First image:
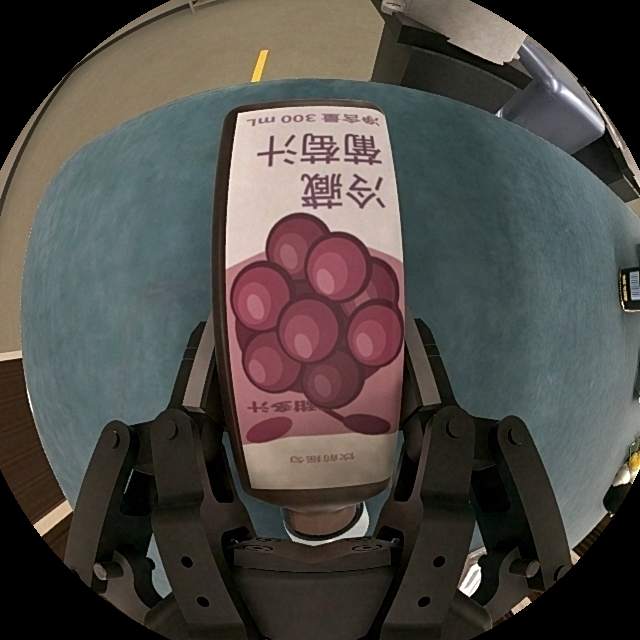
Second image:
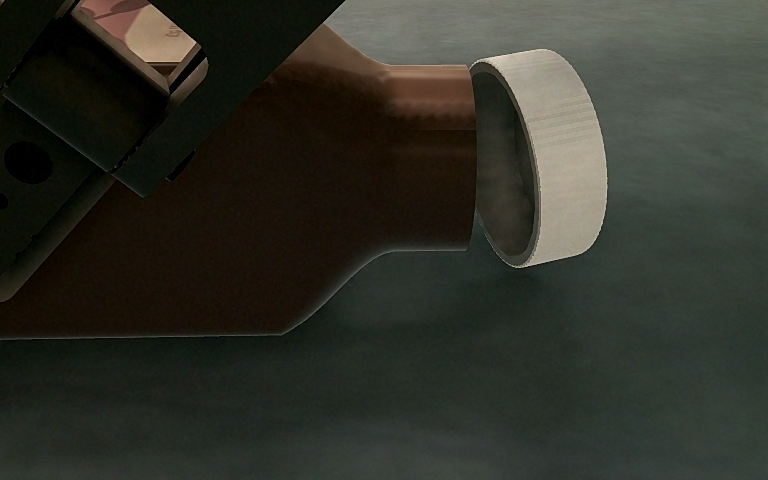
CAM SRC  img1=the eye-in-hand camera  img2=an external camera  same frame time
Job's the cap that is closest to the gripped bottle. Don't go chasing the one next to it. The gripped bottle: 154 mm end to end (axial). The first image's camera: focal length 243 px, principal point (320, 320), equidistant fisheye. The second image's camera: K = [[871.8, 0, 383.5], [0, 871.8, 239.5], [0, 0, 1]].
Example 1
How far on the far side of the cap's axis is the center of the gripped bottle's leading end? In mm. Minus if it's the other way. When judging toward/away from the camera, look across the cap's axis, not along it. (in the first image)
-3

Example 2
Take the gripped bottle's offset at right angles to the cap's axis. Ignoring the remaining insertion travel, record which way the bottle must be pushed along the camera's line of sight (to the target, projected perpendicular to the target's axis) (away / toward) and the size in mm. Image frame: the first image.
Away, 3 mm

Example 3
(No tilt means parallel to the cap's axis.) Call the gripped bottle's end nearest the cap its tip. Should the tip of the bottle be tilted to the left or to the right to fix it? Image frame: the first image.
The tip should be tilted to the right.

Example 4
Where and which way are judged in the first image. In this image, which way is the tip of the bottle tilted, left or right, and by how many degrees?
Left, 12 degrees

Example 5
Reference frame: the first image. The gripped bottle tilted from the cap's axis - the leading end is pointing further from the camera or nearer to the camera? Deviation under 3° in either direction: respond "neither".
Further

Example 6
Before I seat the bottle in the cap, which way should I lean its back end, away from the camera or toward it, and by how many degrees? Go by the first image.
Away from the camera, by 8 degrees.

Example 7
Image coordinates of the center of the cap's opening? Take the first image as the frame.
(322, 511)

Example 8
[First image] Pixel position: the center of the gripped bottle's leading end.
(318, 506)

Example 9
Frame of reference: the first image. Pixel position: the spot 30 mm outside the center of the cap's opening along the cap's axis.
(304, 466)

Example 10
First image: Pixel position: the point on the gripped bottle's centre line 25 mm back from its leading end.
(316, 469)

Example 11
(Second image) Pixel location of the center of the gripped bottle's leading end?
(463, 158)

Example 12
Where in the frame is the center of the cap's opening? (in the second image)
(495, 165)

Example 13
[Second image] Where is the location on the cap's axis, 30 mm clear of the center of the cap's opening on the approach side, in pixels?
(344, 195)

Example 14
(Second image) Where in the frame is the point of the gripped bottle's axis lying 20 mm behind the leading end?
(357, 159)

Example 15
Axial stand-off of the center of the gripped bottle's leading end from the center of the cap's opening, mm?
7 mm

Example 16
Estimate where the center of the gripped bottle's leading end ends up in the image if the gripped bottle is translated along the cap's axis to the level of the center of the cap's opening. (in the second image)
(496, 152)

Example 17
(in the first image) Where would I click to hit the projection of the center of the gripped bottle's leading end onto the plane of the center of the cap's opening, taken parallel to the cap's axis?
(322, 515)
